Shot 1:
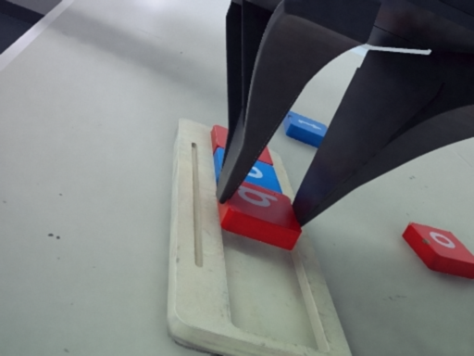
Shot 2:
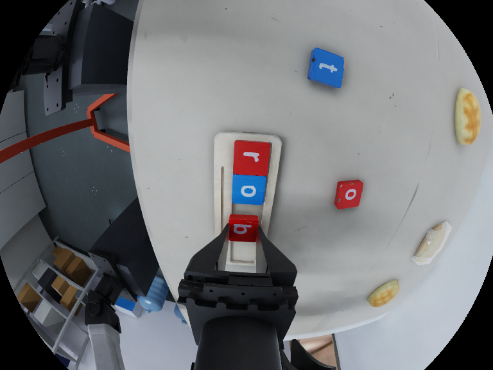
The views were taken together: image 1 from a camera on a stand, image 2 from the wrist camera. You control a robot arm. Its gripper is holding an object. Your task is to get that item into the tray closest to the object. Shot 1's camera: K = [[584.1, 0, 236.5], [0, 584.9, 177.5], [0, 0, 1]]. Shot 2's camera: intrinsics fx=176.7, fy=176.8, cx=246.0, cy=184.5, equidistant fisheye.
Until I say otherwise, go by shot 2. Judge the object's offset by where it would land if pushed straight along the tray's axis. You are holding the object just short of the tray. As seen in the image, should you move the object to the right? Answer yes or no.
Yes
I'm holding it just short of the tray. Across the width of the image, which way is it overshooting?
To the left.
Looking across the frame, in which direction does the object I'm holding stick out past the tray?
To the left.
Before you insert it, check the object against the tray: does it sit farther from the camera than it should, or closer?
Closer
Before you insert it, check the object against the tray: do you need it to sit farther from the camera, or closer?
Farther
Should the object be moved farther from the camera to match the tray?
Yes
